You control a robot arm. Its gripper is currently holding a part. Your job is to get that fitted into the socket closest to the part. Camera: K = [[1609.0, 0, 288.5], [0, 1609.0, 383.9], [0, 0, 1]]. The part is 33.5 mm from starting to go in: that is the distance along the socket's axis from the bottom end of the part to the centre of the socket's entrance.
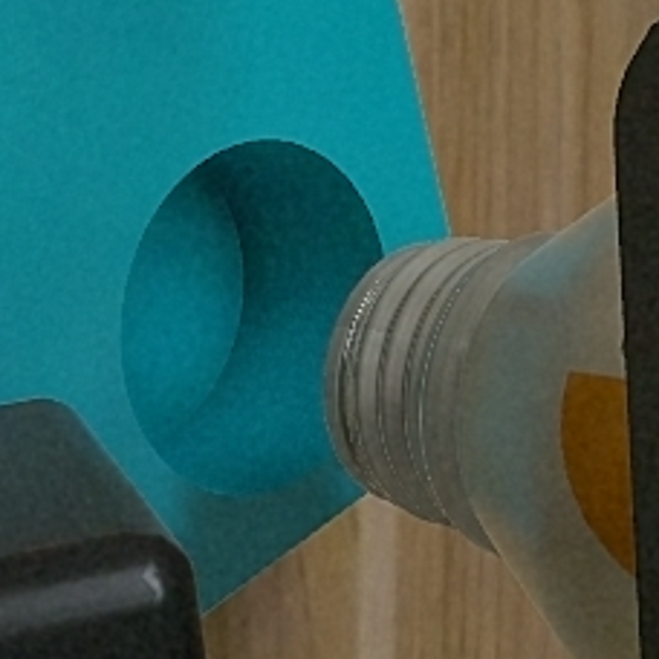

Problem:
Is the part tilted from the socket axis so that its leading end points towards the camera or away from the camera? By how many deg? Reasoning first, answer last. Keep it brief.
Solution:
Leading end at (417,373)
30 mm back along its center line: (608,409)
If it were straight, that would be at (614,411)
The difference has a component of 6.0 px towards the camera
At about 5.15 px/mm, that's 6.0 / 5.15 = 1.2 mm
Its rear end leans asin(1.2 / 30) = 2° that way, so its leading end points away from the camera
Answer: 2° away
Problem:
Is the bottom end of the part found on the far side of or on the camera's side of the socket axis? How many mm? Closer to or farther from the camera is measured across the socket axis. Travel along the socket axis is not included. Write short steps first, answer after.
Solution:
Leading end at (417,373), socket at (264,320)
Gap along the axis ≈ 33.5 mm
Pushed straight in, it lands at (242,339)
Its miss has a component of 18.2 px towards the camera
Scale that way ≈ 5.21 px/mm
Offset = 18.2 / 5.21 = 3.5 mm
Answer: 3.5 mm to the camera's side
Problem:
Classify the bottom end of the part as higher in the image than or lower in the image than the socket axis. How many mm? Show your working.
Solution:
Leading end at (417,373), socket at (264,320)
Gap along the axis ≈ 33.5 mm
Pushed straight in, it lands at (242,339)
Its miss has a component of 22.4 px down in the image
Scale that way ≈ 7.06 px/mm
Offset = 22.4 / 7.06 = 3.2 mm
Answer: 3.2 mm lower
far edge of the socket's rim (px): (384,343)
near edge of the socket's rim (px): (124,293)
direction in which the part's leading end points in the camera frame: [-0.65, -0.14, 0.74]
